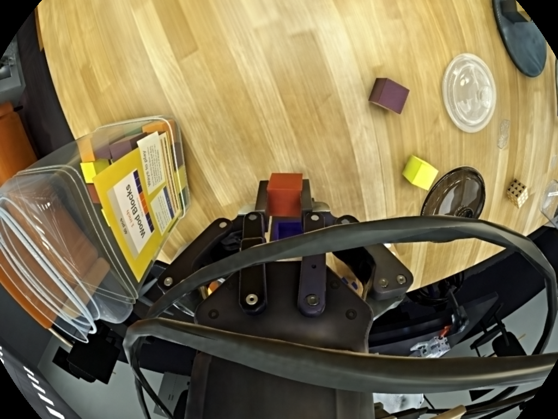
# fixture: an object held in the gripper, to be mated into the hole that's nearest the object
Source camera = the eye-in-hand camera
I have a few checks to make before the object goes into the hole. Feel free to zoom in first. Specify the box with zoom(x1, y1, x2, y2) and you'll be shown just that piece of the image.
zoom(250, 170, 350, 270)
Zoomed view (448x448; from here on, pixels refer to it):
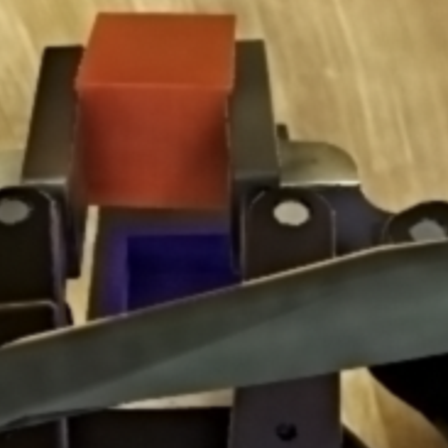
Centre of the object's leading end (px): [164, 165]
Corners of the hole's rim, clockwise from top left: [126, 236], [268, 232], [281, 326], [120, 330]
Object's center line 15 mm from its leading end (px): [161, 96]
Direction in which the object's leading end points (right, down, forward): [0.05, 0.80, 0.60]
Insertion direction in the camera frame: [0.06, 0.84, 0.54]
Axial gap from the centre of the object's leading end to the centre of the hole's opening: 2.61 cm
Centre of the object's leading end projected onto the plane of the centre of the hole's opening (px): [169, 277]
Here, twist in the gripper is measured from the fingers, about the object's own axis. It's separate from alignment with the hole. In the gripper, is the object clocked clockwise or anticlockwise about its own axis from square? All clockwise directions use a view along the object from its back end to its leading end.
Clockwise
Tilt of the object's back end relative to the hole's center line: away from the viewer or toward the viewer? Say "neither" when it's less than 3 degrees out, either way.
Toward
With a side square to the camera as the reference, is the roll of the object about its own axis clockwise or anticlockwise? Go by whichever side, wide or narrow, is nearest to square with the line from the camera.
Clockwise
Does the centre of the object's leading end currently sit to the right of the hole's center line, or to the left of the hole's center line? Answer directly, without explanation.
Left
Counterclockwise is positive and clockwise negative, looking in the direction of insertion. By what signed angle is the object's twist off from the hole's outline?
-5°
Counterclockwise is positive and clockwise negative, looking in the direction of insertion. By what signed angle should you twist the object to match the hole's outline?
+5°
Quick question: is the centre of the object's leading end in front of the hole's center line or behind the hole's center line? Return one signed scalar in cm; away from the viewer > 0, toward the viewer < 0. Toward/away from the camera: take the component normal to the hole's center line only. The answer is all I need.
0.08
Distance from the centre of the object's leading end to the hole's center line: 0.59 cm
